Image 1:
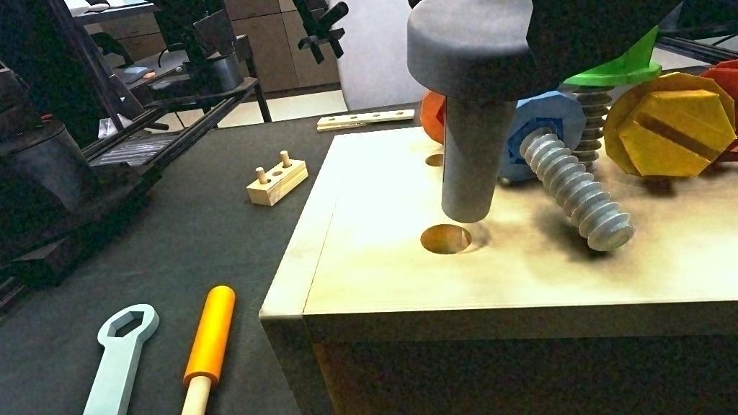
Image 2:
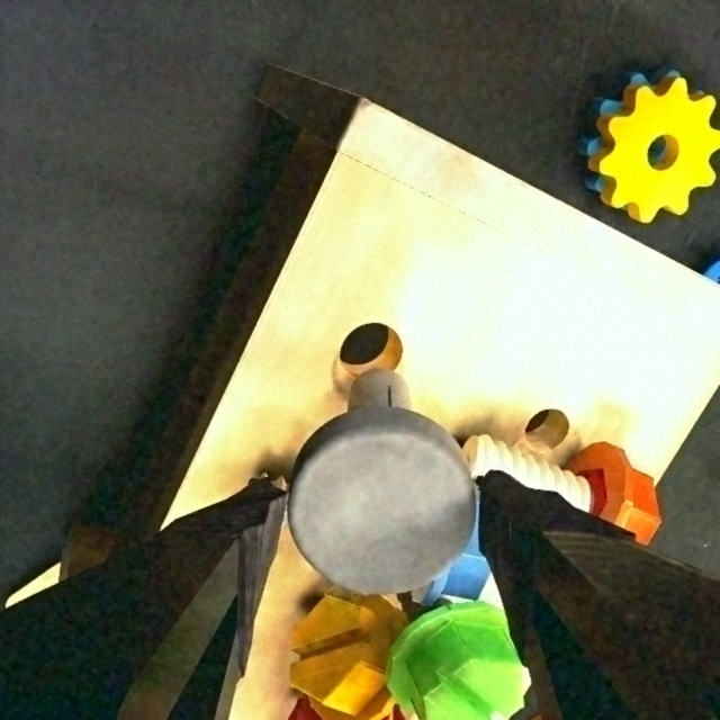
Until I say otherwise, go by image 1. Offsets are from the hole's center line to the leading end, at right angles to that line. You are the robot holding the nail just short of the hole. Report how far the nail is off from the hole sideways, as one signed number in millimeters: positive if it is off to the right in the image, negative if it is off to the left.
+6.0 mm

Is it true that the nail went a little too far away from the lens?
Yes

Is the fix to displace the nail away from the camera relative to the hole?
No

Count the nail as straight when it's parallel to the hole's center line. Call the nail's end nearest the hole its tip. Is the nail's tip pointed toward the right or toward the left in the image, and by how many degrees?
Toward the left, 5°

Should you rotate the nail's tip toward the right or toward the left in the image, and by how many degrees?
Toward the right, 5°

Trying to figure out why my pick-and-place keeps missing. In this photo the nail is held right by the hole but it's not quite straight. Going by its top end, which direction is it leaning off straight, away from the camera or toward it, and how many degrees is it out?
Toward the camera, 15°
